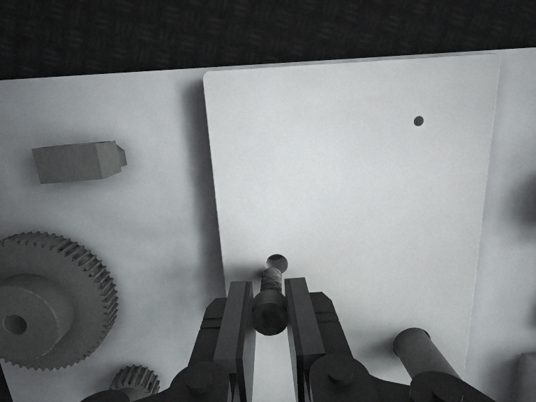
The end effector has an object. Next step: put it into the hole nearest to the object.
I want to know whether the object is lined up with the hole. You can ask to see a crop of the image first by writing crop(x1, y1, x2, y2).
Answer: crop(200, 240, 300, 340)
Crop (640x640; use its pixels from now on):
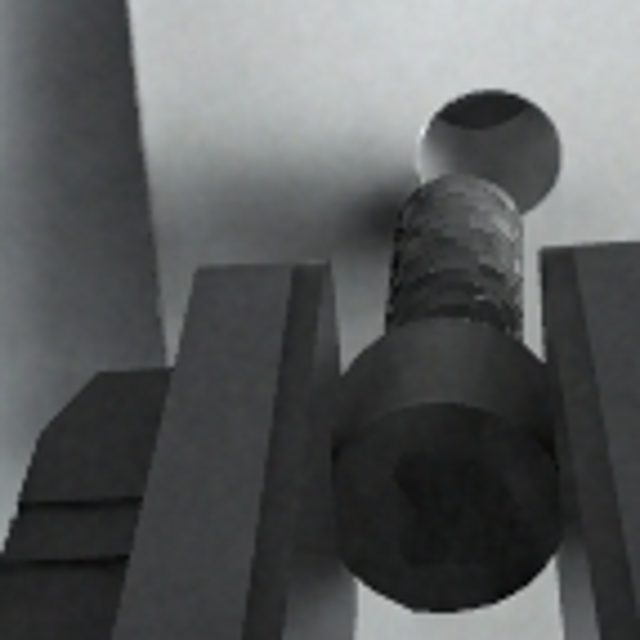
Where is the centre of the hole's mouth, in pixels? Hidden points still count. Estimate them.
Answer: (489, 158)
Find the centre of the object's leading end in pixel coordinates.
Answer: (459, 229)
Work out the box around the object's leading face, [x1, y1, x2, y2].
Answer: [395, 172, 522, 286]
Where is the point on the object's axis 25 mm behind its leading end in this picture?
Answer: (445, 475)
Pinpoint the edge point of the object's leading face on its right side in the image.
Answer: (522, 224)
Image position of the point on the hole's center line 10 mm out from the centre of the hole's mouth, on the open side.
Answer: (499, 234)
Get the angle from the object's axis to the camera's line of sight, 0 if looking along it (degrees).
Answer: 29.2°
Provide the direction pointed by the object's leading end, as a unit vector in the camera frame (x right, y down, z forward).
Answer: [0.04, -0.27, 0.96]
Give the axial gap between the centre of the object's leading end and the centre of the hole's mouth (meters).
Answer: 0.0018 m
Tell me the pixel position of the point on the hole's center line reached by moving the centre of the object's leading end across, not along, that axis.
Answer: (490, 171)
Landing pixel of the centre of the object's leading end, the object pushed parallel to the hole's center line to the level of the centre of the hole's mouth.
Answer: (457, 215)
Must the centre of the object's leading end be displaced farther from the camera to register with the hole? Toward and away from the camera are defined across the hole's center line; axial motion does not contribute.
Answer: no
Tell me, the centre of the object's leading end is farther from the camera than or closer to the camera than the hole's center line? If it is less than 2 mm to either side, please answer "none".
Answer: farther
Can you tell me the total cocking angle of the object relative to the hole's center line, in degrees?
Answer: 4.3°
